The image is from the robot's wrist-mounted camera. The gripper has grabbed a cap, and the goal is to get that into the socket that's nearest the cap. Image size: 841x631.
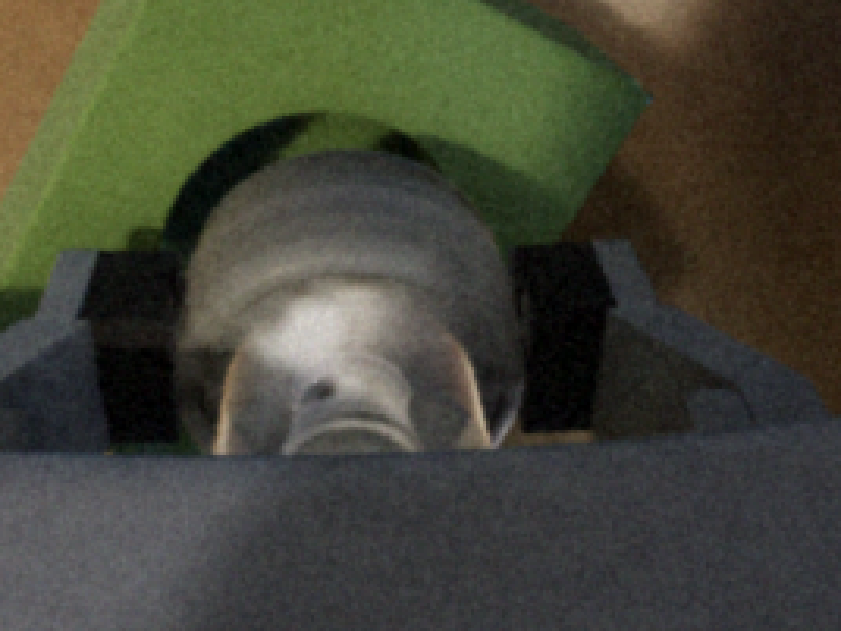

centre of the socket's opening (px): (312,250)
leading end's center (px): (345,284)
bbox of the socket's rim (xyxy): [161, 111, 457, 371]
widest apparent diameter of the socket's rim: 301 px
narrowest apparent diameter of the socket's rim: 254 px
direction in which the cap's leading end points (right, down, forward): [-0.06, -0.35, 0.93]
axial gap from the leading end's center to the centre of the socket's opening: 13 mm
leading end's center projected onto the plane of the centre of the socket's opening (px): (325,234)
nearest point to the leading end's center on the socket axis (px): (331,301)

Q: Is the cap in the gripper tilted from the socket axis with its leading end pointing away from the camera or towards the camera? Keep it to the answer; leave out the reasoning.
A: away

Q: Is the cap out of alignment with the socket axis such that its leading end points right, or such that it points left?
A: right

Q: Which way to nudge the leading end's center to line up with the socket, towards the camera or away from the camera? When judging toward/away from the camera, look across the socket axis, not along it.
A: away
